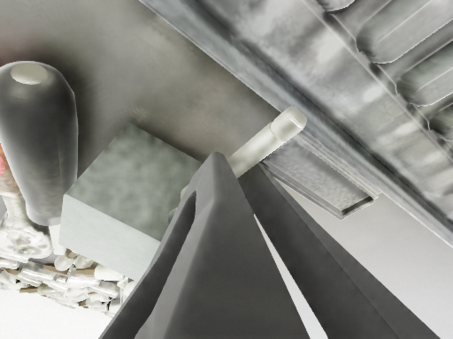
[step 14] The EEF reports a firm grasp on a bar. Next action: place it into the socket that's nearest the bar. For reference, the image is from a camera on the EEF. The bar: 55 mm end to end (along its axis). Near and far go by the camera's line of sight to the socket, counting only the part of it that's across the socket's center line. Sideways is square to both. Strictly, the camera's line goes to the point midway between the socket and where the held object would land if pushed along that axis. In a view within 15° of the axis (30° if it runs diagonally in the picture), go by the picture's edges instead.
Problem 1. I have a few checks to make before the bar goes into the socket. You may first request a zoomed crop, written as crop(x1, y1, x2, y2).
crop(90, 120, 280, 310)
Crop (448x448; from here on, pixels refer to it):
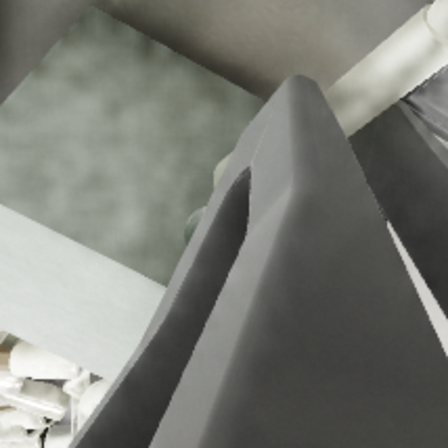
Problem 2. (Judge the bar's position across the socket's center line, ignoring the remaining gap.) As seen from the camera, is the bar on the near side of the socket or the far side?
far
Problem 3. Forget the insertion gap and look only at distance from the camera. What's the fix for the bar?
Move it toward the camera.
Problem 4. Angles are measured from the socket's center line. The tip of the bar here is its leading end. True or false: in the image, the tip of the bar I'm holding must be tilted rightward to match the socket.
True
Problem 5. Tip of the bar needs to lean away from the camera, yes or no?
No
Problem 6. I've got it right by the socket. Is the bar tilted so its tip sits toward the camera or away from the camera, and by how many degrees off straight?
Tip away from the camera, 2°
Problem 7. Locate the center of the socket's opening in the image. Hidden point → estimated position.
[233, 243]
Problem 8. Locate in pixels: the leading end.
[241, 190]
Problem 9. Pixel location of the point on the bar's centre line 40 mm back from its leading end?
[394, 61]
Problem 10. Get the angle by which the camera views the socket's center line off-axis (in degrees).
34°
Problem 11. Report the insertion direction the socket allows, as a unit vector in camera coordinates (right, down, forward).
[-0.43, 0.58, 0.69]
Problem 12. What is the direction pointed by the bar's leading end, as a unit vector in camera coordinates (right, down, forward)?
[-0.54, 0.46, 0.70]
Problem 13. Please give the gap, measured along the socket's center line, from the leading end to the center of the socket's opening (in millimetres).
1.7 mm
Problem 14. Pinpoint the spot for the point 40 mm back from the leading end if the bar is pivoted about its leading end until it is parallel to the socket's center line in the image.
[357, 23]
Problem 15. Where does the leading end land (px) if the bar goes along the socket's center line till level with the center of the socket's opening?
[237, 195]
